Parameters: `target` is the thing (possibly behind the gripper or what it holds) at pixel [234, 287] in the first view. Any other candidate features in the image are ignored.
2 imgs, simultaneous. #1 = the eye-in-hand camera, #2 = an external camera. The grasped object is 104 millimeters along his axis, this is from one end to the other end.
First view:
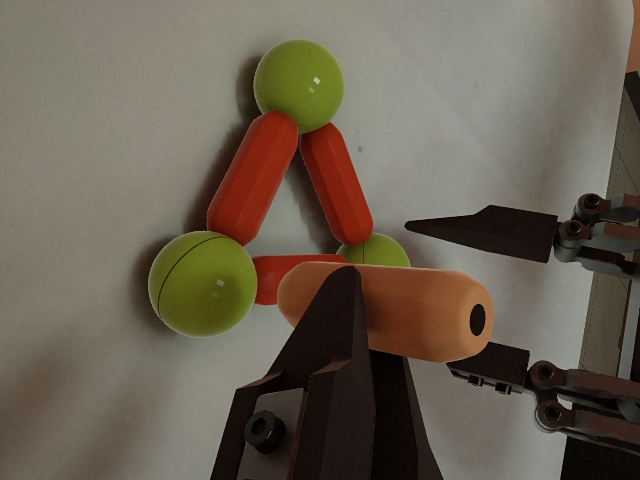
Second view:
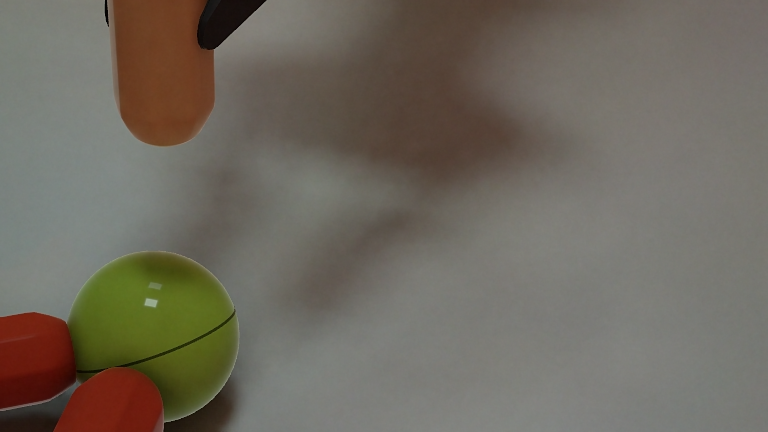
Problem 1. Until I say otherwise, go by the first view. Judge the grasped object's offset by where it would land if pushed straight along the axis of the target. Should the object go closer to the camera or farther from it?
Farther

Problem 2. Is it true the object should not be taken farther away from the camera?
No

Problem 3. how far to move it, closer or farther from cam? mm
farther, 4.1 mm
